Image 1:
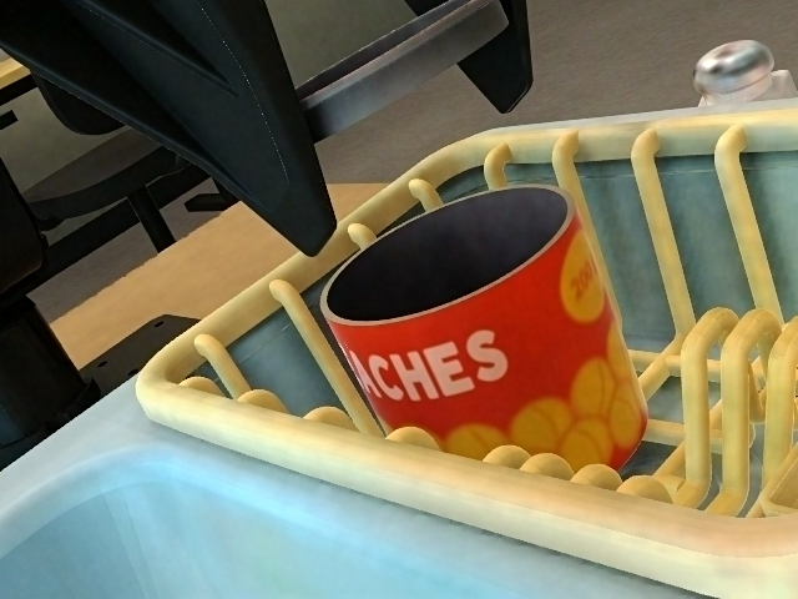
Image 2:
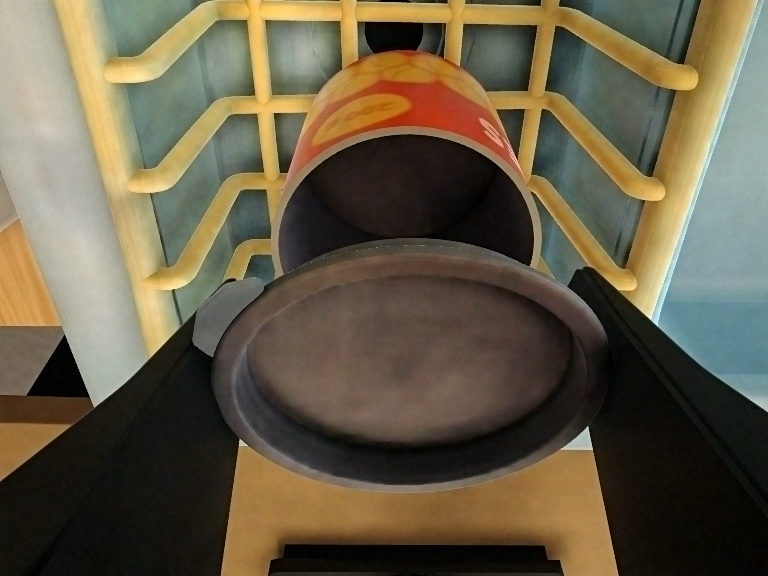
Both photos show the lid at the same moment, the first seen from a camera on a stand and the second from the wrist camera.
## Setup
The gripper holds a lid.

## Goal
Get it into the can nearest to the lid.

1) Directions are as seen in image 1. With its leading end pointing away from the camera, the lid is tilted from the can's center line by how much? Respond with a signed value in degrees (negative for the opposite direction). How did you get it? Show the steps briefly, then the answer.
Leading end at (386, 90)
10 mm back along its center line: (362, 47)
If it were straight, that would be at (367, 46)
The difference has a component of 0.9 px away from the camera
At about 0.79 px/mm, that's 0.9 / 0.79 = 1.1 mm
Its tail end leans asin(1.1 / 10) = 6° that way, so its leading end points toward the camera
Answer: -6

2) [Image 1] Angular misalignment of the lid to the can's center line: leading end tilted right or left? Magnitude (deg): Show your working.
Leading end at (386, 90)
10 mm back along its center line: (362, 47)
If it were straight, that would be at (367, 46)
The difference has a component of 4.6 px left
At about 4.83 px/mm, that's 4.6 / 4.83 = 1.0 mm
Its tail end leans asin(1.0 / 10) = 6° that way, so its leading end points right
Answer: right, 6°

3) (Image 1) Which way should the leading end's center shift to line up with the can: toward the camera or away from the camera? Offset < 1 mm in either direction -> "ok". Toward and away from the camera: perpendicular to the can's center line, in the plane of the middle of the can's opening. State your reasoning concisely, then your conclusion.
Image 1: leading end at (386, 90), can at (445, 251)
Image 2: leading end at (408, 360), can at (405, 253)
Let g be the gap along the axis, d the offset away from image 1's camera, and s the offset to the right in image 1
s ≈ 2.2 mm
In image 1 it looks 36.0 mm out along the axis: 0.93 g + 0.36 d = 36.0
In image 2 it looks -0.4 mm across the axis (right is positive): -0.66 d - 0.75 s = -0.4
Solving: g = 39.4 mm, d = -1.9 mm
Answer: away
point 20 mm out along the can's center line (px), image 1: (411, 173)
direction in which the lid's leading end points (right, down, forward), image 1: [0.48, 0.83, 0.27]
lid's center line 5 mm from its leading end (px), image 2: (409, 383)
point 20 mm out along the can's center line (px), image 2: (408, 306)
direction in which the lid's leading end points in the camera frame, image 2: [-0.01, -0.70, 0.71]
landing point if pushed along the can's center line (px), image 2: (403, 242)
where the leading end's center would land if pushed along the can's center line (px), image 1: (455, 250)
